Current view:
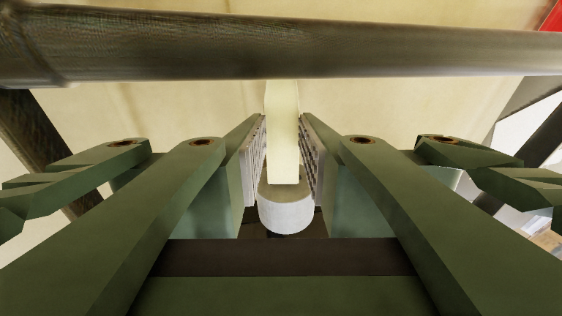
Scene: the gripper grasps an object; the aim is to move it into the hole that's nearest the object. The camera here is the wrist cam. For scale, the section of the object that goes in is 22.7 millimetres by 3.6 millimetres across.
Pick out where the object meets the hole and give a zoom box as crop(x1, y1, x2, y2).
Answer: crop(200, 40, 390, 230)
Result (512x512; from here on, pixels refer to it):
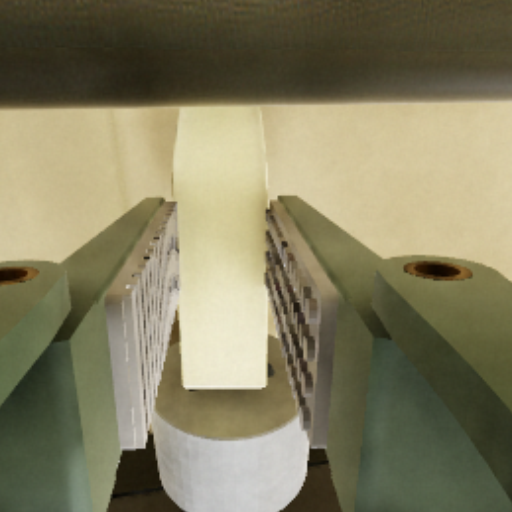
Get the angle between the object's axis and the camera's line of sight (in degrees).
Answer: 63°
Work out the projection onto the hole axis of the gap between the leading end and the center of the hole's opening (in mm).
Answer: 3.3 mm
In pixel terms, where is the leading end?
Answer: [224, 386]
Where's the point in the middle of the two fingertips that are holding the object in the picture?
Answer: [221, 247]
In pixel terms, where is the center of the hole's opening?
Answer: [229, 375]
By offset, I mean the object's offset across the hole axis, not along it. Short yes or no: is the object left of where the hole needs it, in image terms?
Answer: Yes
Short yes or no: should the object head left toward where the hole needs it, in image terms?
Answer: No
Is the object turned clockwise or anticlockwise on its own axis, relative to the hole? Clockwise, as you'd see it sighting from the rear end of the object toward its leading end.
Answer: clockwise
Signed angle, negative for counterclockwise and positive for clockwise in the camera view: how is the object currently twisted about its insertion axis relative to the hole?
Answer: 14°
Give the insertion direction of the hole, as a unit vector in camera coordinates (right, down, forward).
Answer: [0.04, 0.83, 0.56]
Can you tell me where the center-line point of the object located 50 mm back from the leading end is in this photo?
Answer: [220, 197]
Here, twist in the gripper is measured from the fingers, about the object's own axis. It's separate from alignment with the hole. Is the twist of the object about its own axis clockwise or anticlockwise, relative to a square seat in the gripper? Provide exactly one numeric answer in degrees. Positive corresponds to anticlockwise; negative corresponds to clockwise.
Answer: -1
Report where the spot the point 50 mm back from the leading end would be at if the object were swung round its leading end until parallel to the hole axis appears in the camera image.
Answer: [217, 211]
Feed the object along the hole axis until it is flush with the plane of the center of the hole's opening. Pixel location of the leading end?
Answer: [224, 395]
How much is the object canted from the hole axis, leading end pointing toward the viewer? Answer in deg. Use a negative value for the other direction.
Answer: +15
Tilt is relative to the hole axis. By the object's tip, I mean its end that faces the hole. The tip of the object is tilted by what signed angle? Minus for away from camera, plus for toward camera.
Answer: +15°
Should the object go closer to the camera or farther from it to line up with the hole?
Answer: Farther
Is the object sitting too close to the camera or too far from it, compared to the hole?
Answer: Too close
